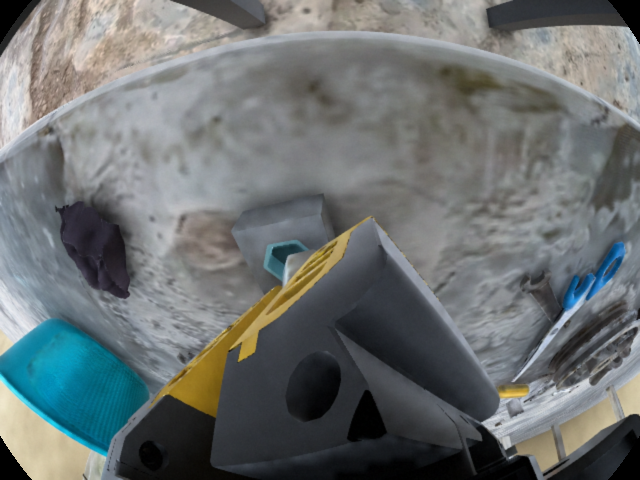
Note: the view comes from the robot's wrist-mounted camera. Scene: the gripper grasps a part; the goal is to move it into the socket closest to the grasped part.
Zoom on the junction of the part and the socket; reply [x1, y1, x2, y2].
[250, 170, 410, 330]
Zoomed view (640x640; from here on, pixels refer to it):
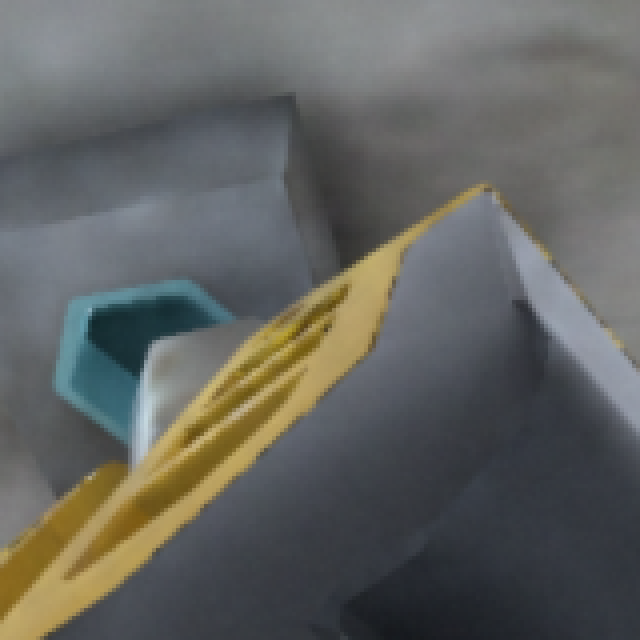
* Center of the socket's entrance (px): [161, 372]
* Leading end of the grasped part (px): [227, 395]
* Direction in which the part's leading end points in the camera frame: [-0.10, -0.58, 0.81]
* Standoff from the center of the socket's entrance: 5.2 mm
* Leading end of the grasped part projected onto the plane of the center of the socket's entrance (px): [232, 361]
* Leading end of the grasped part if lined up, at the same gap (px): [154, 406]
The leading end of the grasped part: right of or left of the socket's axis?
Right
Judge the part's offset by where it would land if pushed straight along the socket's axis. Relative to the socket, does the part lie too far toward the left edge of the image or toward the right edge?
It lies too far toward the right edge.
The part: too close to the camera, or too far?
Too close
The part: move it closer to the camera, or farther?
Farther
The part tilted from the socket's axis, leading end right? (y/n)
No
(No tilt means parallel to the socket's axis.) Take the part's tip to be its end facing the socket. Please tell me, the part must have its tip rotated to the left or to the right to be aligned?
To the right.
